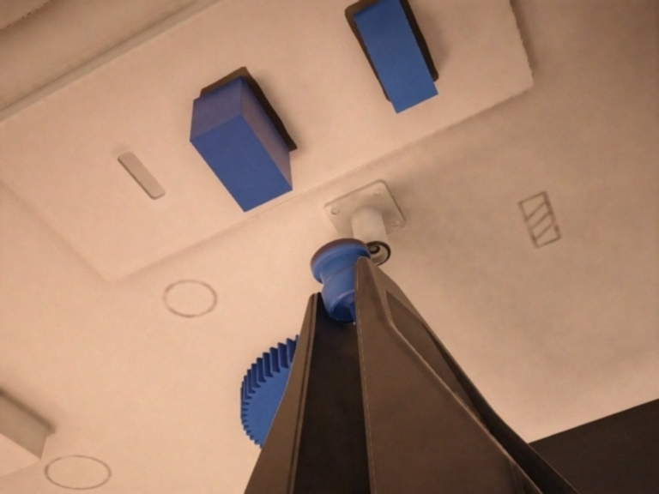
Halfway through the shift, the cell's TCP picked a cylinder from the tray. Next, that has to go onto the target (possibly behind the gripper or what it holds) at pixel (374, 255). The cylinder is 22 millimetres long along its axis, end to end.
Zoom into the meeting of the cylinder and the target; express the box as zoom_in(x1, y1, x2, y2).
zoom_in(240, 200, 400, 360)
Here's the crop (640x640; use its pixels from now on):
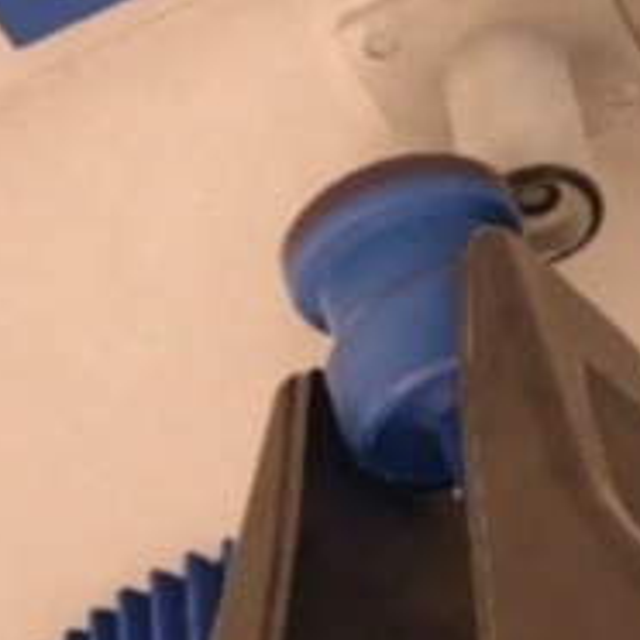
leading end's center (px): (394, 227)
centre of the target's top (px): (539, 220)
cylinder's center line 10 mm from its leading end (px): (442, 358)
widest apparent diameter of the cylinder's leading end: 243 px
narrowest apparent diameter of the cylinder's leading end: 142 px
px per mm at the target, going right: 16.0
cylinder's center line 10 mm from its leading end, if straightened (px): (414, 343)
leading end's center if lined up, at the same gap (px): (549, 267)
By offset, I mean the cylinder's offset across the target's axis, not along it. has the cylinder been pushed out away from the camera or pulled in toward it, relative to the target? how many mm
pulled in toward the camera, 6 mm
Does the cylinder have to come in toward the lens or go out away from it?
out
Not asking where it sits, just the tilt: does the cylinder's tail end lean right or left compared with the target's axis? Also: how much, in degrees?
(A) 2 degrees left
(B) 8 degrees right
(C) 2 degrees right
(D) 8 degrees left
B
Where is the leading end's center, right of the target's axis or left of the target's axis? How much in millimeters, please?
left, 9 mm
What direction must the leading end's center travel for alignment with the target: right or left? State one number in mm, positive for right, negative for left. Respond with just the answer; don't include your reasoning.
9
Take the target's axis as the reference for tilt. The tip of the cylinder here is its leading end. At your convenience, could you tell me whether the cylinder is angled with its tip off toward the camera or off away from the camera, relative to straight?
Toward
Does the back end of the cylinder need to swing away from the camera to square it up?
No
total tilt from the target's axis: 14 degrees
